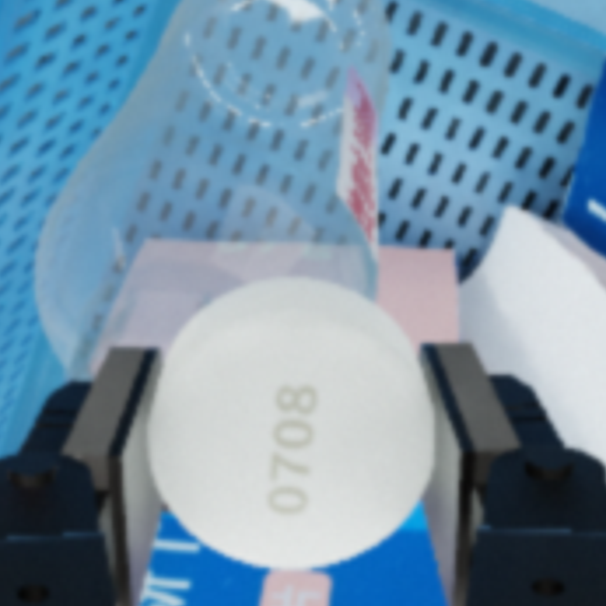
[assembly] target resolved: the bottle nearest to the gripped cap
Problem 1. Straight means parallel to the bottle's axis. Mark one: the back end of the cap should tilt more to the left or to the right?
left

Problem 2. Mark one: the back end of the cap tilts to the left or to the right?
right

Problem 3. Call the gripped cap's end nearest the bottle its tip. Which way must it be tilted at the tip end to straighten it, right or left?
right

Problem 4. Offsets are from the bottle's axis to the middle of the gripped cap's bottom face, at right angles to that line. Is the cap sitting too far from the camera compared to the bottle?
No

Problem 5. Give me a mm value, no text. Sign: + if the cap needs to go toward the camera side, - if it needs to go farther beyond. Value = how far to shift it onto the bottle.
-12.9

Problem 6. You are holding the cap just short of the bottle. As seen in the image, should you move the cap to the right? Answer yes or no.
No

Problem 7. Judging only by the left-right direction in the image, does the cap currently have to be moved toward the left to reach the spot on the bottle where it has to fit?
Yes

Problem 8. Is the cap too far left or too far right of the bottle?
right

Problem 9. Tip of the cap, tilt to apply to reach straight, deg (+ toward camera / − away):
15°
